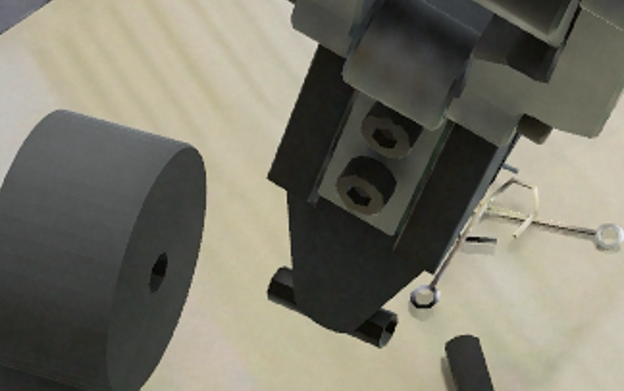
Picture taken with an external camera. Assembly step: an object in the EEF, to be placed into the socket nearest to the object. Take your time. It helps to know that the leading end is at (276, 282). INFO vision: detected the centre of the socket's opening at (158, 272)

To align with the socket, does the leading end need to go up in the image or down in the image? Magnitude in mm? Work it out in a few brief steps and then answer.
Leading end at (276, 282), socket at (158, 272)
Gap along the axis ≈ 16.4 mm
Pushed straight in, it lands at (147, 246)
Its miss has a component of 22.7 px up in the image
Scale that way ≈ 8.32 px/mm
Offset = 22.7 / 8.32 = 2.7 mm
Answer: 2.7 mm down

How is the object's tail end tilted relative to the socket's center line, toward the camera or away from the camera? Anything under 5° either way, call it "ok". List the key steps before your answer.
Leading end at (276, 282)
10 mm back along its center line: (351, 315)
If it were straight, that would be at (356, 305)
The difference has a component of 1.1 px toward the camera
At about 1.75 px/mm, that's 1.1 / 1.75 = 0.6 mm
Its tail end leans asin(0.6 / 10) = 3° that way, so its leading end points away from the camera
Answer: ok

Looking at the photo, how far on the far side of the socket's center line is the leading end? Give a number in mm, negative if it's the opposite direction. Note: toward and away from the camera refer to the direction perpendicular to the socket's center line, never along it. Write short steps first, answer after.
Leading end at (276, 282), socket at (158, 272)
Gap along the axis ≈ 16.4 mm
Pushed straight in, it lands at (147, 246)
Its miss has a component of 18.1 px toward the camera
Scale that way ≈ 2.35 px/mm
Offset = 18.1 / 2.35 = 7.7 mm
Answer: -7.7

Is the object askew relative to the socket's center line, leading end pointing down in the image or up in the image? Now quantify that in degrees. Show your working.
Leading end at (276, 282)
10 mm back along its center line: (351, 315)
If it were straight, that would be at (356, 305)
The difference has a component of 10.7 px down in the image
At about 8.56 px/mm, that's 10.7 / 8.56 = 1.2 mm
Its tail end leans asin(1.2 / 10) = 7° that way, so its leading end points up in the image
Answer: 7° up

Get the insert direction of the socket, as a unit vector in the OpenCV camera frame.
[-0.94, -0.27, 0.19]

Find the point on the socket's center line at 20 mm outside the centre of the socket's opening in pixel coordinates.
(312, 316)

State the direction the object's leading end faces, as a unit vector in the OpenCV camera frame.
[-0.89, -0.38, 0.25]

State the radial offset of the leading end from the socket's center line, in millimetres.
8.2
